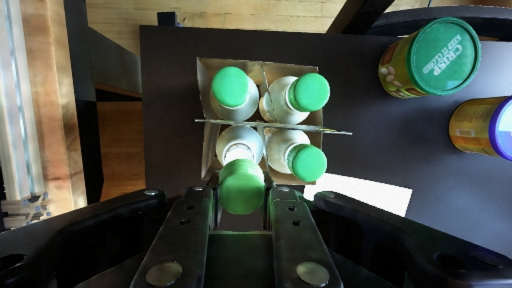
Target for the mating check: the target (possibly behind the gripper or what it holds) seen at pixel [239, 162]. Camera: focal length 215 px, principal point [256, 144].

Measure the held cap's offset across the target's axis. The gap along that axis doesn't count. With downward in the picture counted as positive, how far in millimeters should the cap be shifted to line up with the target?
-5 mm
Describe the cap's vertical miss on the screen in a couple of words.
Too far down
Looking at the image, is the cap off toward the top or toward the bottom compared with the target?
It's off toward the bottom of the image.
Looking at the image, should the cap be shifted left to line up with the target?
Yes
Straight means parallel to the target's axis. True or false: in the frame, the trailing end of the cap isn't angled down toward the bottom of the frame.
False
